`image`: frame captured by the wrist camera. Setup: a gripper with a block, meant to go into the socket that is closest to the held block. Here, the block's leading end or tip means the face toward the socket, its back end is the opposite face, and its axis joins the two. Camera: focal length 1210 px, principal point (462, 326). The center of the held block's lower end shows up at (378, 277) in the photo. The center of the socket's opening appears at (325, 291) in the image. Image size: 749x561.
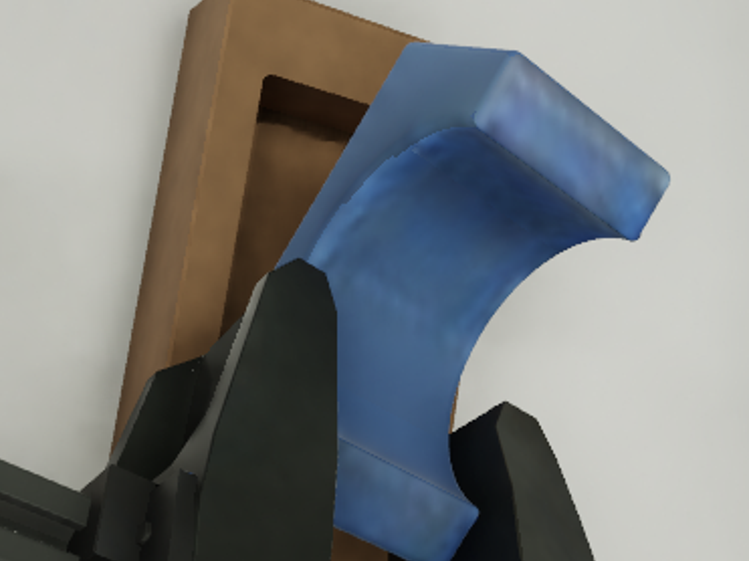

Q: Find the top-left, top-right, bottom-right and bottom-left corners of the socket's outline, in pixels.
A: (264, 71), (439, 126), (383, 501), (195, 477)
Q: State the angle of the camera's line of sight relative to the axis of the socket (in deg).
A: 24°
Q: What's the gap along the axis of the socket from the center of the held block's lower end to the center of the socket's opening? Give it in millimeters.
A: 18 mm
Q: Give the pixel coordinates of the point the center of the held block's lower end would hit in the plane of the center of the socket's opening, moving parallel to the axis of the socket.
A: (326, 285)
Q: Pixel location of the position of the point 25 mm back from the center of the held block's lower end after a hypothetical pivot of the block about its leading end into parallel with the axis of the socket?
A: (468, 262)
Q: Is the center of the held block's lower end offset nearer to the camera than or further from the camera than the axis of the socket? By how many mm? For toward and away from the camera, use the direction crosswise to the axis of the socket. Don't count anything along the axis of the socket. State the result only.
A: 0 mm
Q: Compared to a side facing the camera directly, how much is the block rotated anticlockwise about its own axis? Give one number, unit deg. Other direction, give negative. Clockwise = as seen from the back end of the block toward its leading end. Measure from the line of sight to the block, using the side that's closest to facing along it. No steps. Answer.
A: -4
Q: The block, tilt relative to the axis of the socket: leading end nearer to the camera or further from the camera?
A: Further
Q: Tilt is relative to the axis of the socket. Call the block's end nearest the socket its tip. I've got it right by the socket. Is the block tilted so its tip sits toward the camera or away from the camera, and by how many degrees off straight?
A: Tip away from the camera, 4°
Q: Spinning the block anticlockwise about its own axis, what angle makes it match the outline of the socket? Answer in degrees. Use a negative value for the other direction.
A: 16
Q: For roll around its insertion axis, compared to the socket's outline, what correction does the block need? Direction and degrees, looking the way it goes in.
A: Counterclockwise 16°
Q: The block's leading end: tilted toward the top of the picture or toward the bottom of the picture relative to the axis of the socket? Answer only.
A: Up
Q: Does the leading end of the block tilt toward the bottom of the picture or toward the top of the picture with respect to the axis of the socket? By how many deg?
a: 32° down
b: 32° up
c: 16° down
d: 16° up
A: d
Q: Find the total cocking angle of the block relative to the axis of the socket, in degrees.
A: 16°
